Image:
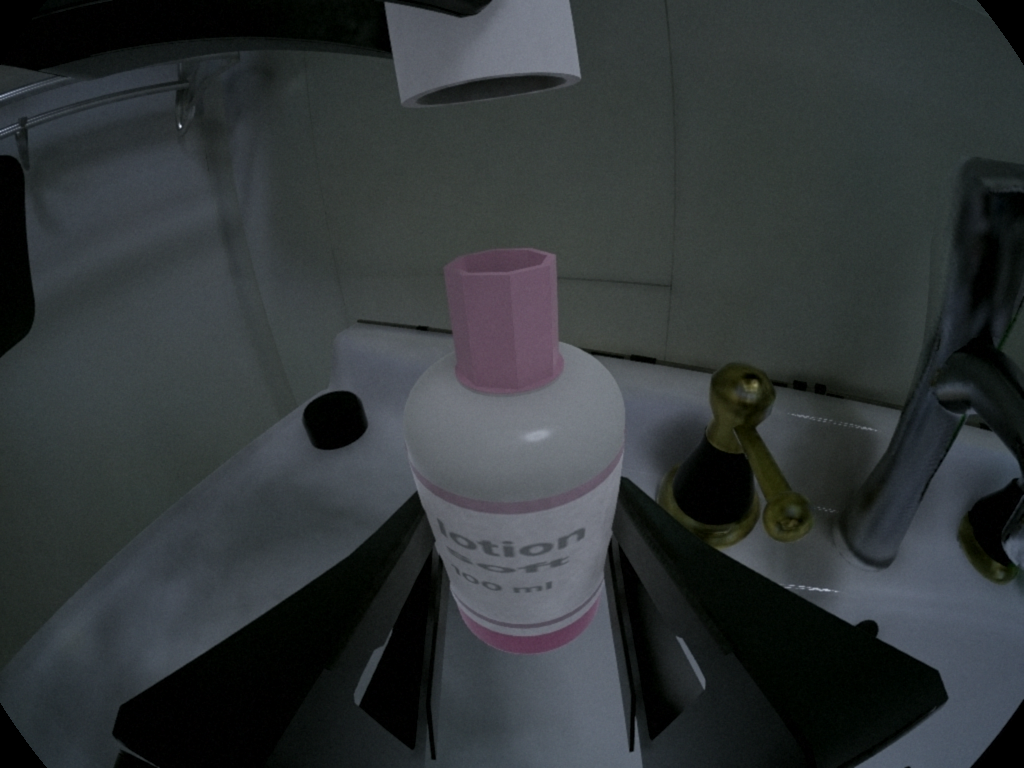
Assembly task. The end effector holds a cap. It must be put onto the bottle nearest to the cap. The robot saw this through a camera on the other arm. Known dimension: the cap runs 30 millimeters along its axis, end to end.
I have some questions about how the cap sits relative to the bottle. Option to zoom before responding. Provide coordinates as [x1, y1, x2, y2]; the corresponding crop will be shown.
[310, 0, 770, 460]
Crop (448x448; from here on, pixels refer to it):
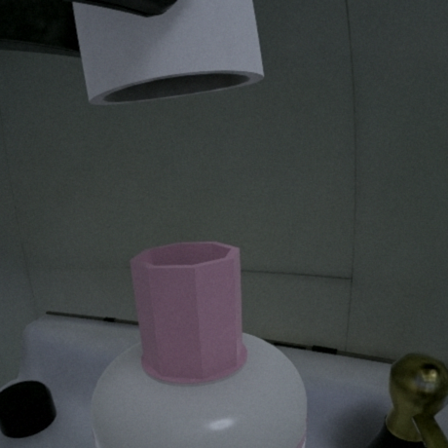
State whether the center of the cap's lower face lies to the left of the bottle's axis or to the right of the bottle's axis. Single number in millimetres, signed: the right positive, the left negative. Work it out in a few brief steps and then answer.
Bottom at [176, 87], bottle at [184, 253]
Gap along the axis ≈ 26.3 mm
Pushed straight on, it lands at [191, 265]
Its miss has a component of 6.0 px to the right
Scale that way ≈ 6.34 px/mm
Offset = 6.0 / 6.34 = 0.9 mm
Answer: +0.9
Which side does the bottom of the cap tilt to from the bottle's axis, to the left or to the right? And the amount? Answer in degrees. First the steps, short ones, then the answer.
Bottom at [176, 87]
10 mm back along its center line: [165, 22]
If it were straight, that would be at [170, 23]
The difference has a component of 4.6 px to the left
At about 7.48 px/mm, that's 4.6 / 7.48 = 0.6 mm
Its top leans asin(0.6 / 10) = 3° that way, so its bottom points to the right
Answer: right, 3 deg
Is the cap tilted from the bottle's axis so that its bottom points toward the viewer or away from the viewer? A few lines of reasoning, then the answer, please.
If it were straight, the cap would be seen about 100° from end-on
It's seen about 98° from end-on
Its top leans 100 - 98 = 2° toward the viewer, so its bottom points away from the viewer
Answer: away
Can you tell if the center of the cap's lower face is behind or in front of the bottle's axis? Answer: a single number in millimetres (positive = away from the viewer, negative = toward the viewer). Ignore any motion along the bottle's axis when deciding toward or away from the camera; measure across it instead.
-8.5
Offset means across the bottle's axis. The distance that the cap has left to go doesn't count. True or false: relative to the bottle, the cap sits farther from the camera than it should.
False
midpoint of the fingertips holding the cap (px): [148, 4]
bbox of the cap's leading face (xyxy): [89, 70, 263, 104]
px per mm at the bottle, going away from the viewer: 1.4
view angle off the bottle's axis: 76 deg
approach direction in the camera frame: [0.08, 0.86, 0.51]
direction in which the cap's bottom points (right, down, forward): [0.14, 0.83, 0.54]
